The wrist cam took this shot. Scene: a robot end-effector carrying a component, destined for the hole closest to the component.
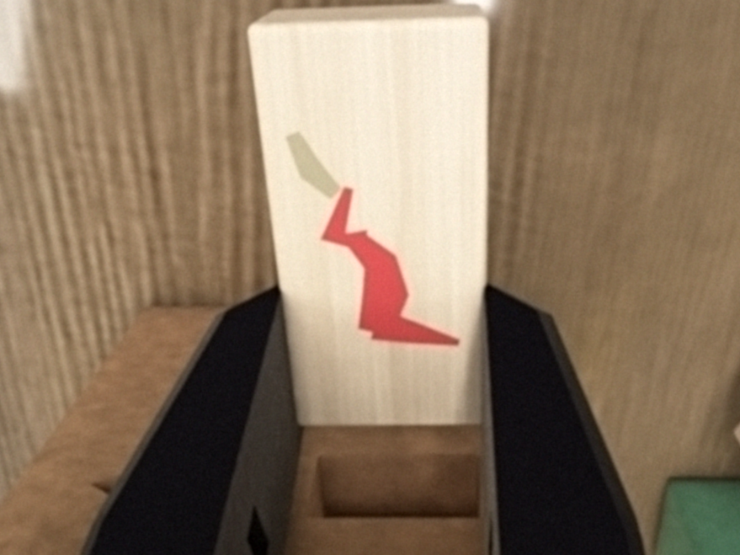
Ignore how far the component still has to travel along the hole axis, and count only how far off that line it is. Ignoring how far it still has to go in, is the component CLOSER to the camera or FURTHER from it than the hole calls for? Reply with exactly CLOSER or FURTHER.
CLOSER
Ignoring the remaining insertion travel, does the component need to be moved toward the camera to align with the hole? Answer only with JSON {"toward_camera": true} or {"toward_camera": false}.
{"toward_camera": false}
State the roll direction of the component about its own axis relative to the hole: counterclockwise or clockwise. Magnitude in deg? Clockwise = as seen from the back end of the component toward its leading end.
0°
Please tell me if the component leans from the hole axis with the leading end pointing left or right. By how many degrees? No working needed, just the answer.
right, 1°
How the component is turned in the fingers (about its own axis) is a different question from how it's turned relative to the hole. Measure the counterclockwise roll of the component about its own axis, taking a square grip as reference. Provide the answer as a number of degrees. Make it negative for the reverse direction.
1
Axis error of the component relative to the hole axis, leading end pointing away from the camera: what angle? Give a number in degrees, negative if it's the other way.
1
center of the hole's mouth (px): (397, 484)
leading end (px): (392, 398)
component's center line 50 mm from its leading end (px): (374, 74)
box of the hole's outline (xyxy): [305, 453, 486, 518]
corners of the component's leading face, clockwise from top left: (311, 372), (479, 370), (485, 427), (296, 428)
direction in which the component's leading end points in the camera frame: [0.04, 0.91, 0.41]
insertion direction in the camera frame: [0.02, 0.92, 0.40]
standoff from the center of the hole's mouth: 18.9 mm
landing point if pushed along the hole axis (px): (396, 492)
